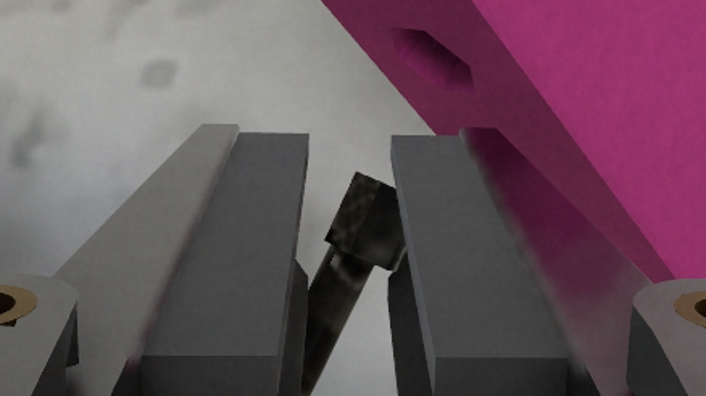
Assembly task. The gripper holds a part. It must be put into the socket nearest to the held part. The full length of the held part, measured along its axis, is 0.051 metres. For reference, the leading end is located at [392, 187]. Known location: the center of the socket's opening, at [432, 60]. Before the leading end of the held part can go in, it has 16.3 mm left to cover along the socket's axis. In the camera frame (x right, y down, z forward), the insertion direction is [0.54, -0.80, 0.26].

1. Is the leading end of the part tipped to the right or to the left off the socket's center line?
left
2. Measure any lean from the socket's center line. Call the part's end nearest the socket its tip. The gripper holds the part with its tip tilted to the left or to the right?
The tip is tilted to the left.
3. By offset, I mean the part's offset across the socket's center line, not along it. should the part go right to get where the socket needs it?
no
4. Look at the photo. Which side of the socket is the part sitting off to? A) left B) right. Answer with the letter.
B
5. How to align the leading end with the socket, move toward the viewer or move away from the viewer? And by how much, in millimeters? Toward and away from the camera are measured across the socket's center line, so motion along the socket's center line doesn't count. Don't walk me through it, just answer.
3 mm away
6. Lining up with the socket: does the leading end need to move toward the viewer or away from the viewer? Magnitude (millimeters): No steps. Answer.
3 mm away
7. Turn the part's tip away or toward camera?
away
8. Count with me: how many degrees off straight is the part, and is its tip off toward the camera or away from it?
14 degrees, toward the camera.
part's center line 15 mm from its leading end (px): [334, 309]
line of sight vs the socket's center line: 68 deg
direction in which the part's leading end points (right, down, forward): [0.43, -0.90, 0.01]
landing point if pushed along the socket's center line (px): [469, 74]
